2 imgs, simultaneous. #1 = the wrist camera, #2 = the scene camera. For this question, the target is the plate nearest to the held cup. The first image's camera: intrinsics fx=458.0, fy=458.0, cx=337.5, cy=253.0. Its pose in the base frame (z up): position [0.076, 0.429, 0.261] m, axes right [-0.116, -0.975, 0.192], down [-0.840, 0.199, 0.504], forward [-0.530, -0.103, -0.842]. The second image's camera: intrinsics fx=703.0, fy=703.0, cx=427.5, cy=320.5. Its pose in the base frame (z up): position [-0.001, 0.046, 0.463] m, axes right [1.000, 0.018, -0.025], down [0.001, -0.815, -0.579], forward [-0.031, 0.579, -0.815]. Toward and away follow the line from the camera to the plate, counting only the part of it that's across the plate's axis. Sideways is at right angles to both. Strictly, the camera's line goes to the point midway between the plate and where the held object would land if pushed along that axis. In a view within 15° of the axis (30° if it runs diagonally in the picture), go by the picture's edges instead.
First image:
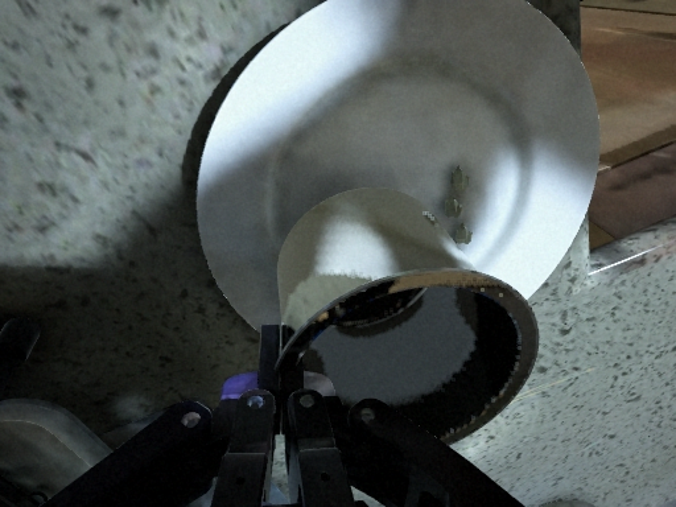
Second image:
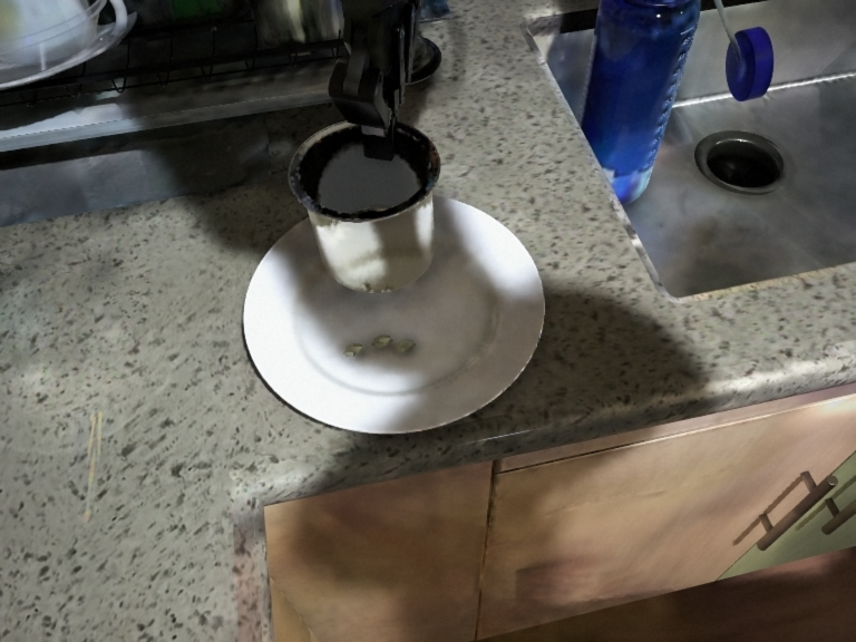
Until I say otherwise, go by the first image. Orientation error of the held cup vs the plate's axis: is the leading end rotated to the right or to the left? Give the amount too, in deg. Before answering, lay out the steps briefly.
Leading end at (360, 261)
50 mm back along its center line: (387, 324)
If it were straight, that would be at (387, 322)
The difference has a component of 1.6 px to the left
At about 2.34 px/mm, that's 1.6 / 2.34 = 0.7 mm
Its back end leans asin(0.7 / 50) = 1° that way, so its leading end points to the right
Answer: 1° right
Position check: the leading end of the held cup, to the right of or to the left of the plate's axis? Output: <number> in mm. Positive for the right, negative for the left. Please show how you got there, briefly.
Leading end at (360, 261), plate at (407, 218)
Gap along the axis ≈ 17.2 mm
Pushed straight in, it lands at (352, 245)
Its miss has a component of 61.0 px to the left
Scale that way ≈ 1.84 px/mm
Offset = 61.0 / 1.84 = 33.2 mm
Answer: -33.2
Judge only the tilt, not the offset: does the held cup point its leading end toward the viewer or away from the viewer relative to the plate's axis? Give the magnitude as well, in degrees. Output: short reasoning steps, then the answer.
Leading end at (360, 261)
50 mm back along its center line: (387, 324)
If it were straight, that would be at (387, 322)
The difference has a component of 2.2 px away from the viewer
At about 1.76 px/mm, that's 2.2 / 1.76 = 1.2 mm
Its back end leans asin(1.2 / 50) = 1° that way, so its leading end points toward the viewer
Answer: 1° toward
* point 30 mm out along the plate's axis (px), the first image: (427, 245)
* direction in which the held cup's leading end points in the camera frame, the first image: [-0.19, -0.53, 0.83]
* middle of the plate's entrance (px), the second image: (390, 297)
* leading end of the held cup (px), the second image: (378, 249)
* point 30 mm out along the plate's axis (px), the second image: (387, 271)
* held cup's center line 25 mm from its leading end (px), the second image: (374, 226)
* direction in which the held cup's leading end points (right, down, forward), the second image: [0.05, 0.58, 0.81]
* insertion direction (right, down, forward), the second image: [0.02, 0.58, 0.81]
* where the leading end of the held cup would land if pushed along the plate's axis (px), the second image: (380, 264)
